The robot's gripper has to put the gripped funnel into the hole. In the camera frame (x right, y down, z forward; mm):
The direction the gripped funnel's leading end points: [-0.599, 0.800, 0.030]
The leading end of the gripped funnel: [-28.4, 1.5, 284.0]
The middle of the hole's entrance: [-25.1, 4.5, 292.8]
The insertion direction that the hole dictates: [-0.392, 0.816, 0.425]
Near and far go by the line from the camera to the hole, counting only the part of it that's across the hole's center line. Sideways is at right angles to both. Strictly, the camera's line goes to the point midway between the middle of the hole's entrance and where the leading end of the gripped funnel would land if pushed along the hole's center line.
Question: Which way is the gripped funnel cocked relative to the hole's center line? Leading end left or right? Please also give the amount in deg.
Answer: left, 13.1°

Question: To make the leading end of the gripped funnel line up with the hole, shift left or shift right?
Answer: right

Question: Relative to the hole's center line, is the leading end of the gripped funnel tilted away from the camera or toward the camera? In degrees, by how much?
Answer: toward, 22.4°

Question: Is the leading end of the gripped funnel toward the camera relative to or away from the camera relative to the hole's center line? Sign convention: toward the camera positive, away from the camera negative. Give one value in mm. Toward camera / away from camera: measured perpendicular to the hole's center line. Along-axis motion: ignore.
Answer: 7.0
